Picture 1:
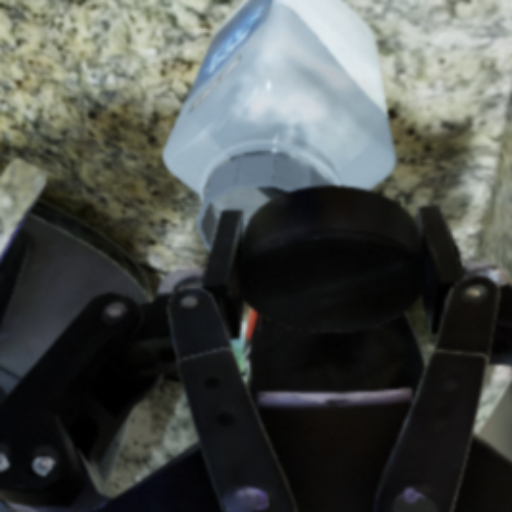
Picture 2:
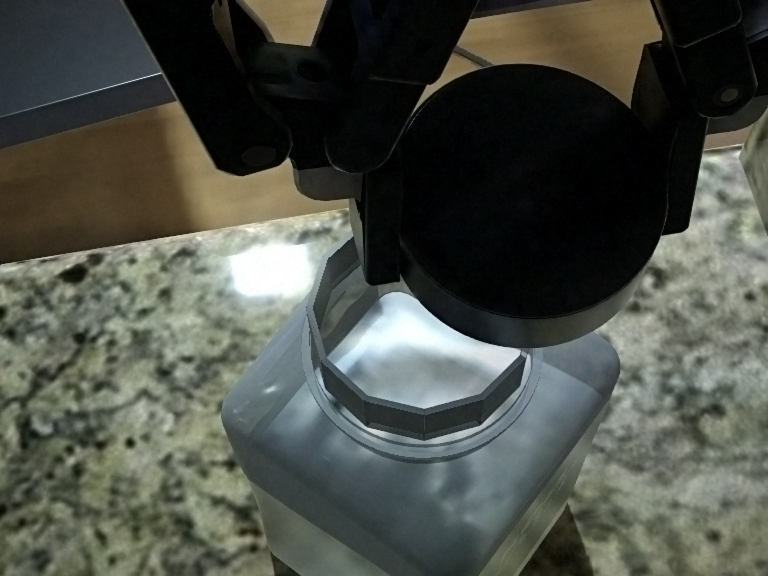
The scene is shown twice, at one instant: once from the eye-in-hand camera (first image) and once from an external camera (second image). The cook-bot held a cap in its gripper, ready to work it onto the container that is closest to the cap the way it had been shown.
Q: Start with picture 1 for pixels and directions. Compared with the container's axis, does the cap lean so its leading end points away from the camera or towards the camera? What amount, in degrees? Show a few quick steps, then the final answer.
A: If it were straight, the cap would be seen about 49° from end-on
It's seen about 53° from end-on
Its rear end leans 53 - 49 = 4° away from the camera, so its leading end points towards the camera
Answer: 4 deg towards

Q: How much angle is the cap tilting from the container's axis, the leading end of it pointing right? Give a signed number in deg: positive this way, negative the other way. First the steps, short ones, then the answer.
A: Leading end at [331, 242]
10 mm back along its center line: [332, 268]
If it were straight, that would be at [331, 266]
The difference has a component of 0.6 px right
At about 3.33 px/mm, that's 0.6 / 3.33 = 0.2 mm
Its rear end leans asin(0.2 / 10) = 1° that way, so its leading end points left
Answer: -1

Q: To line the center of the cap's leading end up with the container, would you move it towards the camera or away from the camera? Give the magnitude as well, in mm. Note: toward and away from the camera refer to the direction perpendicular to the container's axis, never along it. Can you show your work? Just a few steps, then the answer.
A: Picture 1: leading end at [331, 242], container at [267, 234]
Picture 2: leading end at [519, 224], container at [422, 306]
Let g be the gap along the axis, d the offset away from picture 1's camera, and s the offset to the right in picture 1
s ≈ 21.3 mm
In picture 1 it looks 0.2 mm out along the axis: 0.74 g + 0.67 d - 0.05 s = 0.2
In picture 2 it looks 17.6 mm out along the axis: 0.43 g - 0.9 d + 0.09 s = 17.6
Solving: g = 12.2 mm, d = -11.6 mm
Answer: 11.6 mm away

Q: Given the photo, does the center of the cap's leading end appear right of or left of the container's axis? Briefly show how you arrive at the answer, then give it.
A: Leading end at [331, 242], container at [267, 234]
Gap along the axis ≈ 12.2 mm
Pushed straight on, it lands at [331, 216]
Its miss has a component of 63.0 px right
Scale that way ≈ 2.96 px/mm
Offset = 63.0 / 2.96 = 21.3 mm
Answer: Right
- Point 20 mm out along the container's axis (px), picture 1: [261, 279]
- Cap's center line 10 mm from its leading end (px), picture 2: [524, 203]
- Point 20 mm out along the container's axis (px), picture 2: [423, 263]
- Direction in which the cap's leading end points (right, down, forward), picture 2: [0.00, 0.37, 0.93]
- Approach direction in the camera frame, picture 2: [0.02, 0.44, 0.90]
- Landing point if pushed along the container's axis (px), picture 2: [515, 251]

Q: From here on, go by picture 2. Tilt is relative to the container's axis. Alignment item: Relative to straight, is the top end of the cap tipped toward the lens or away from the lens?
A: The top end is tipped 4° toward the lens.

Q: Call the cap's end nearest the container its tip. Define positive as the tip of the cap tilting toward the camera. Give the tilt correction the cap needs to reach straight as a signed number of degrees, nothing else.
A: 4
